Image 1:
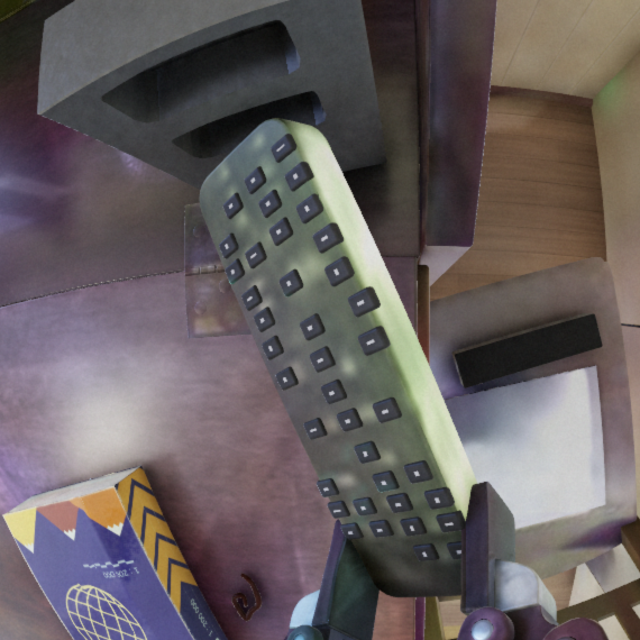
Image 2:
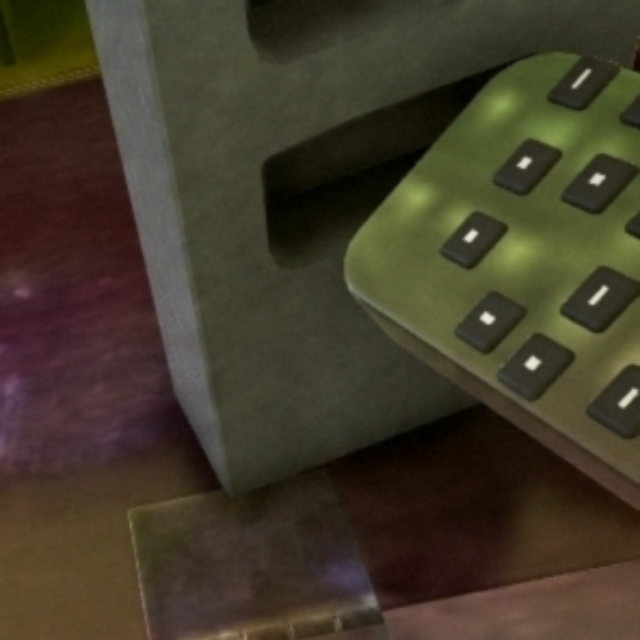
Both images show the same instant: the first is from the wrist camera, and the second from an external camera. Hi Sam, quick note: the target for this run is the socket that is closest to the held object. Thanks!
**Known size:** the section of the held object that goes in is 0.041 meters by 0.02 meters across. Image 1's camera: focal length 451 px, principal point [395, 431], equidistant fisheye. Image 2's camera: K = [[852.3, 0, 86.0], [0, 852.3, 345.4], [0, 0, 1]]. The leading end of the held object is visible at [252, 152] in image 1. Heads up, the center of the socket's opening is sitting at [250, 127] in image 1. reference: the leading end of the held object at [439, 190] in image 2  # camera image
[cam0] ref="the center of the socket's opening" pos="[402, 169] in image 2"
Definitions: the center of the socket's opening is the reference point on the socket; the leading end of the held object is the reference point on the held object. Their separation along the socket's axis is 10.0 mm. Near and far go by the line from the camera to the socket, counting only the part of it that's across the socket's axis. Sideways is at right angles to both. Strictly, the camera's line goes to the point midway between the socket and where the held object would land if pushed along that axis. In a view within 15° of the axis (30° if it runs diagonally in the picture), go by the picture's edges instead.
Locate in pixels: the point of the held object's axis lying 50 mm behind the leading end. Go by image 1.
[315, 299]
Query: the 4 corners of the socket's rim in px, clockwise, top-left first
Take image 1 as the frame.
[166, 139], [315, 89], [329, 122], [200, 161]
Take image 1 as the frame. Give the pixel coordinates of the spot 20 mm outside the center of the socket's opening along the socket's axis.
[259, 184]
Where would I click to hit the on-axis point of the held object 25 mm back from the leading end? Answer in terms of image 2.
[596, 267]
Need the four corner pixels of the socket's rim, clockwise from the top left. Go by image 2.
[259, 152], [548, 47], [525, 184], [271, 279]
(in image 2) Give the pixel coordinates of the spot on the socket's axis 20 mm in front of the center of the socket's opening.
[481, 240]
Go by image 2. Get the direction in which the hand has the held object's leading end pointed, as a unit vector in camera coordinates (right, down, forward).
[-0.46, -0.51, 0.73]
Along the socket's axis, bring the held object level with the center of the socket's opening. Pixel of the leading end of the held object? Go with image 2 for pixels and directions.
[401, 157]
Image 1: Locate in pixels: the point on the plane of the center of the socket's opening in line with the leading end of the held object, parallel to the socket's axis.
[247, 124]
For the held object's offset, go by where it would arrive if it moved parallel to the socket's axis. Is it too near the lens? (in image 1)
Yes
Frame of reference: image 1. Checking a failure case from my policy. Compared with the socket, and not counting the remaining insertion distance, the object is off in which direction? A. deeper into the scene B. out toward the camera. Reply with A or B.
B
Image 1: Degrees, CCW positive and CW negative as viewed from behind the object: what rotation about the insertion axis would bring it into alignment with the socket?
-28°
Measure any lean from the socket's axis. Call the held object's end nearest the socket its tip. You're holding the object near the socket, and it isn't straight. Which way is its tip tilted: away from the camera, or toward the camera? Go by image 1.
away
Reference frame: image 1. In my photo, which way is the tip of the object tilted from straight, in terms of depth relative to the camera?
Away from the camera
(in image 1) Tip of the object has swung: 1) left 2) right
1
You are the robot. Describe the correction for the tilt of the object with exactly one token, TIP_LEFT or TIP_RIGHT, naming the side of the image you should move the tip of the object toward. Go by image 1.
TIP_RIGHT
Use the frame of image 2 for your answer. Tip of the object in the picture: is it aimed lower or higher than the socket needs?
lower
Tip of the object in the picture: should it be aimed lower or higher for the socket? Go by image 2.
higher
